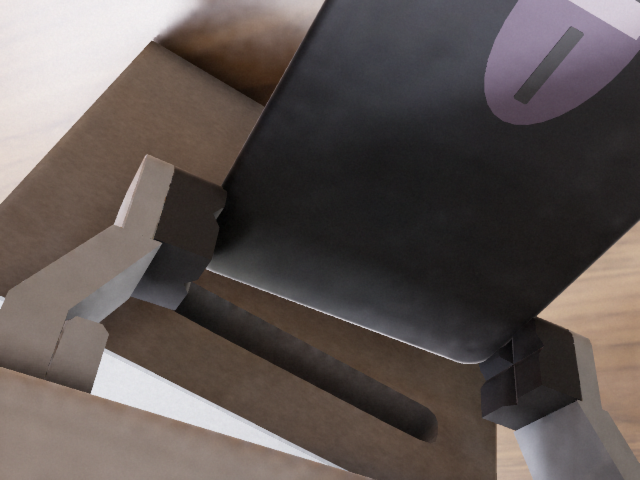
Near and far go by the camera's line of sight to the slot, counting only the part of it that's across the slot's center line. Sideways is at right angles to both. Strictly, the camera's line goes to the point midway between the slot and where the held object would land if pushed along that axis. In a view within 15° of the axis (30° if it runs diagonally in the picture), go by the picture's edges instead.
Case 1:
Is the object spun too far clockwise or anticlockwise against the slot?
anticlockwise
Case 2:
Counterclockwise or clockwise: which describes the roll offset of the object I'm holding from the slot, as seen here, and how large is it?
Counterclockwise, 11°.
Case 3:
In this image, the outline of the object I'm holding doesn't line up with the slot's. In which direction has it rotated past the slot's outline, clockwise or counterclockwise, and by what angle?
Counterclockwise, 11°.
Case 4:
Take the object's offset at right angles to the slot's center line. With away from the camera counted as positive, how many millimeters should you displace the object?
2.8 mm
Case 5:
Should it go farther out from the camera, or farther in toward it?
Farther out from the camera, 2.8 mm.
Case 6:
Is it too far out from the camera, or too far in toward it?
Too far in toward the camera, 2.8 mm.
